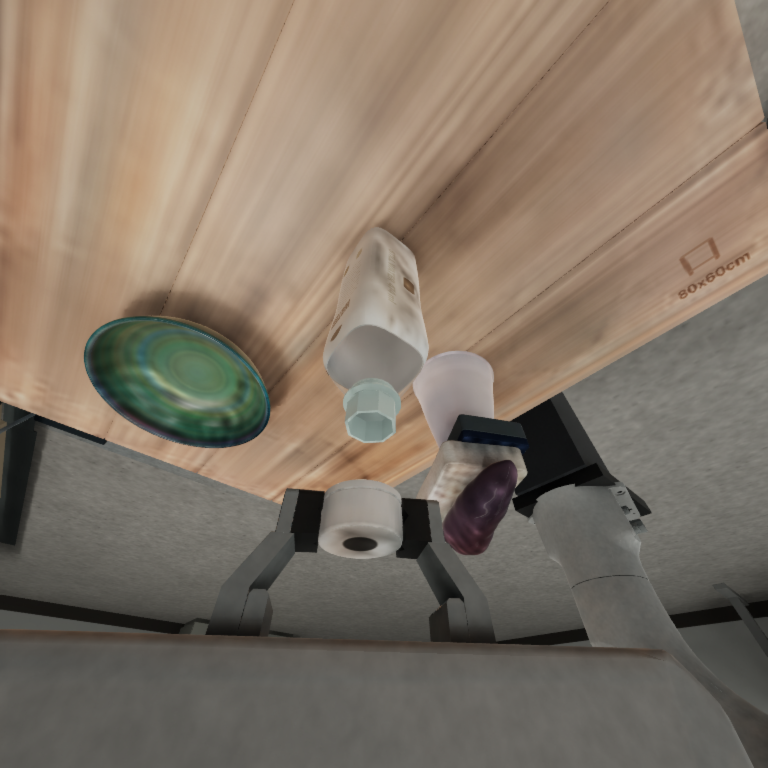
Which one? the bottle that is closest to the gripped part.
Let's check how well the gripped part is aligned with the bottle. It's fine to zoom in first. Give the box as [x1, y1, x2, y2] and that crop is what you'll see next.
[260, 390, 460, 590]
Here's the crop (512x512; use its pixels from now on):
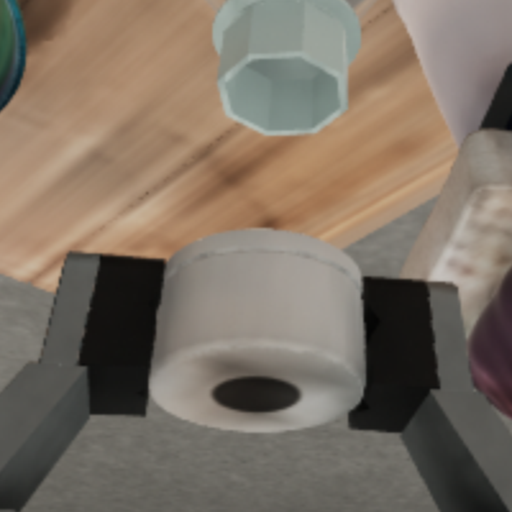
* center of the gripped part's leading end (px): [262, 280]
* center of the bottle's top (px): [283, 95]
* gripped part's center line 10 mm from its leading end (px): [259, 343]
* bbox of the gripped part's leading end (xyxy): [162, 226, 361, 325]
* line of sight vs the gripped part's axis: 62 degrees
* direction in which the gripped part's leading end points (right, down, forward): [0.00, -0.67, 0.74]
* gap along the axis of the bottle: 38.0 mm
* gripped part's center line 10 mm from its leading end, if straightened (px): [257, 343]
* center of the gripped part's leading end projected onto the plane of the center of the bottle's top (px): [275, 95]

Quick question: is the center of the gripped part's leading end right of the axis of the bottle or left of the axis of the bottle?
left

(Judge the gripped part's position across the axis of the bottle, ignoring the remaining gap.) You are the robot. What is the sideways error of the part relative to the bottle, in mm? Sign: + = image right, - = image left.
-1.5 mm
